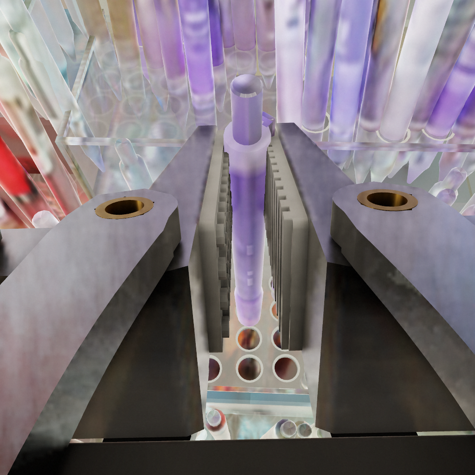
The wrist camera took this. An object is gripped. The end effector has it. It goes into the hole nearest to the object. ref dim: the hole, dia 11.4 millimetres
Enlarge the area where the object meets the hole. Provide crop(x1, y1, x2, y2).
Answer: crop(200, 290, 300, 390)
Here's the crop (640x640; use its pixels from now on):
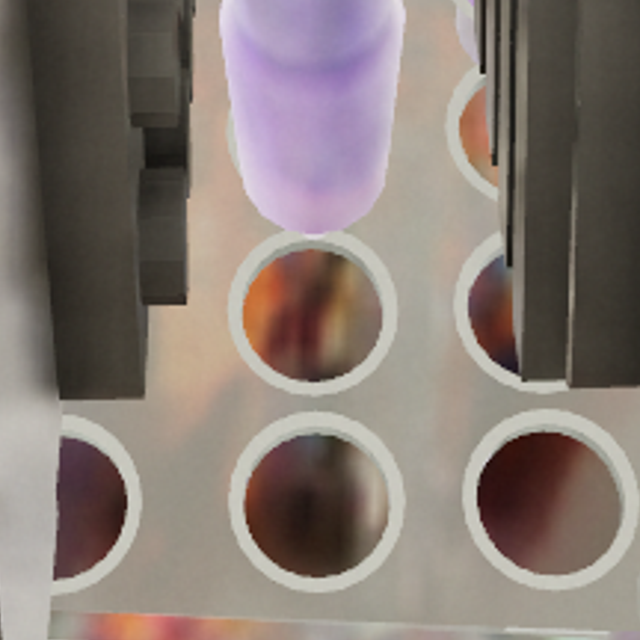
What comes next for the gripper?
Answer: It's lined up and straight, so slide it straight in.
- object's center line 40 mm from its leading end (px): (312, 39)
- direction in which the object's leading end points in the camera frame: [0.03, 0.48, 0.88]
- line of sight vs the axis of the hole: 14.3 deg
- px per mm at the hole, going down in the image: 12.3
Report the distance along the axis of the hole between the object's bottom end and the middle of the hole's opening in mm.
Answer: Hard to tell from nearly end-on: about 7 to 31 mm. A side view would help.
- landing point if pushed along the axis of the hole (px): (313, 290)
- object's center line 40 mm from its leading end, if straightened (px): (318, 50)
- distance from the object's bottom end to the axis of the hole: 2 mm
